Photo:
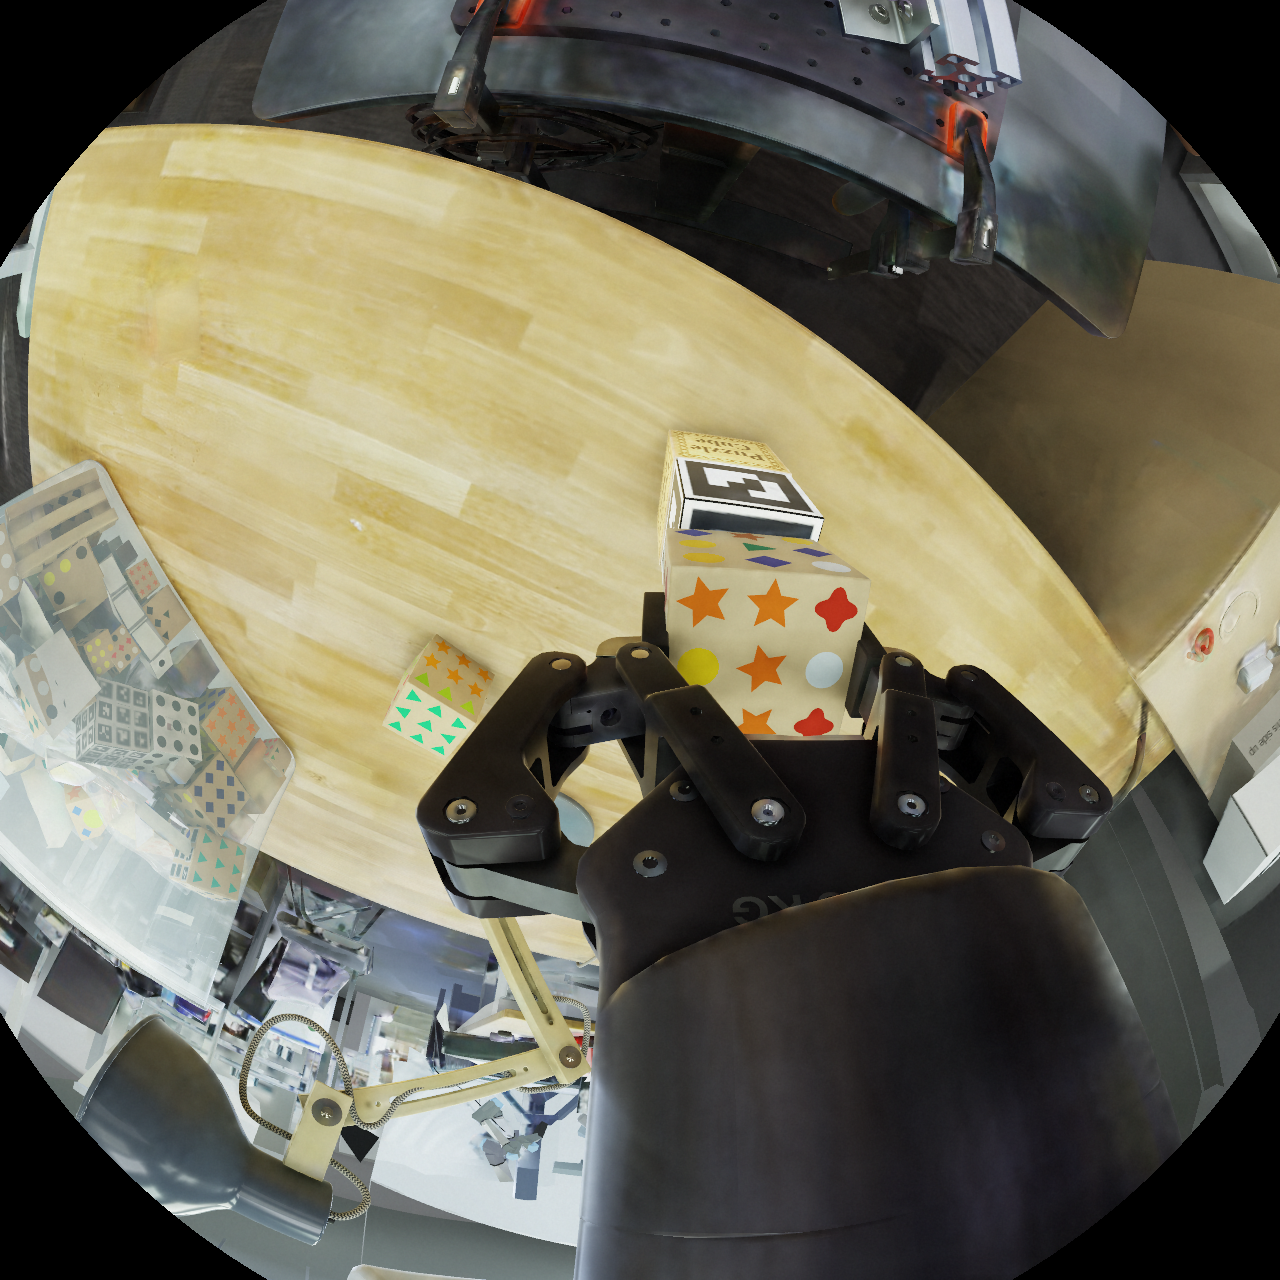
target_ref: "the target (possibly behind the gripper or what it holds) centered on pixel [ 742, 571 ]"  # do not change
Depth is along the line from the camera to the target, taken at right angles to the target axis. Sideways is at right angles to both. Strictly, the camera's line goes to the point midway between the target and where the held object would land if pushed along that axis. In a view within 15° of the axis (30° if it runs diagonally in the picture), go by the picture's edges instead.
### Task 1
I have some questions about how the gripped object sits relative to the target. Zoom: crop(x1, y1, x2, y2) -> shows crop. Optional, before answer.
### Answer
crop(570, 500, 910, 840)
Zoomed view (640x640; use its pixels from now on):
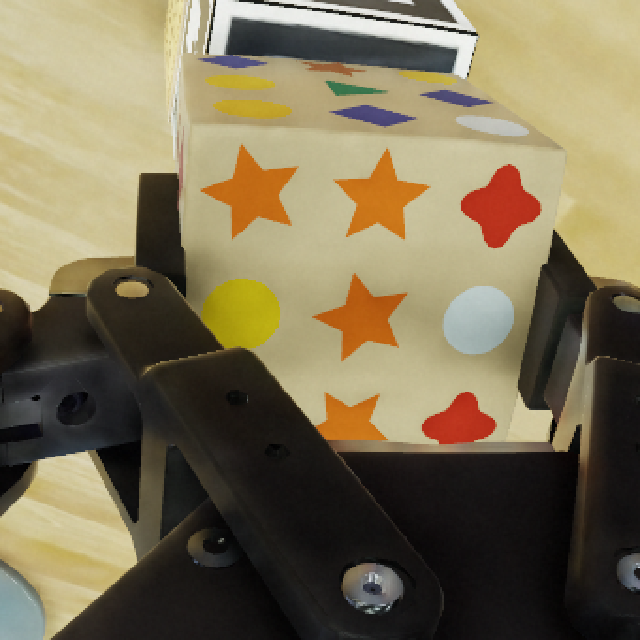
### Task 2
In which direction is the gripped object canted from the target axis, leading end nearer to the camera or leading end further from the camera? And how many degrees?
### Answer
14° further
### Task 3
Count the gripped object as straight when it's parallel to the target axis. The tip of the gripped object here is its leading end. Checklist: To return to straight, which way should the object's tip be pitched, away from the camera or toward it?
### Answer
The tip should be pitched 14° toward the camera.
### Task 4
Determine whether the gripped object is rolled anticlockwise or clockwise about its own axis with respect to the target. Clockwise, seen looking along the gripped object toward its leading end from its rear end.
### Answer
Anticlockwise
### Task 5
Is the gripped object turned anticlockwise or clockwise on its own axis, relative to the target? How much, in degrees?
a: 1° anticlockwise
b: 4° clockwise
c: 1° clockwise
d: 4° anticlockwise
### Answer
d
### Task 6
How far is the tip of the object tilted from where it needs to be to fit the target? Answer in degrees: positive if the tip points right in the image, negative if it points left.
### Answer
-4°
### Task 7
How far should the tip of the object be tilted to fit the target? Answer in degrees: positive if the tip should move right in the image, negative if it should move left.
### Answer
+4°
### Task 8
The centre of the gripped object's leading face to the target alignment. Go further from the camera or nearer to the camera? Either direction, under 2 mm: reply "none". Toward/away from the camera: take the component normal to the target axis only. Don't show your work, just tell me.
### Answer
Nearer
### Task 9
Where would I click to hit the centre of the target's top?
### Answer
[325, 135]
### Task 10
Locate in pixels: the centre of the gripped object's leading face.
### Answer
[311, 198]
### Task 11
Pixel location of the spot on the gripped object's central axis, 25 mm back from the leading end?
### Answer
[330, 241]
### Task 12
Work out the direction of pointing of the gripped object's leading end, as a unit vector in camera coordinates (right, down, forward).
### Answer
[0.03, -0.38, 0.93]
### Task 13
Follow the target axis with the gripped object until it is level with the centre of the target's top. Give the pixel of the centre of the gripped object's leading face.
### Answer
[303, 170]
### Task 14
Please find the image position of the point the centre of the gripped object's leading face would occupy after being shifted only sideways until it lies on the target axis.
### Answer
[334, 162]
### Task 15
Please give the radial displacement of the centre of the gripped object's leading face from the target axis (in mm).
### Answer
9
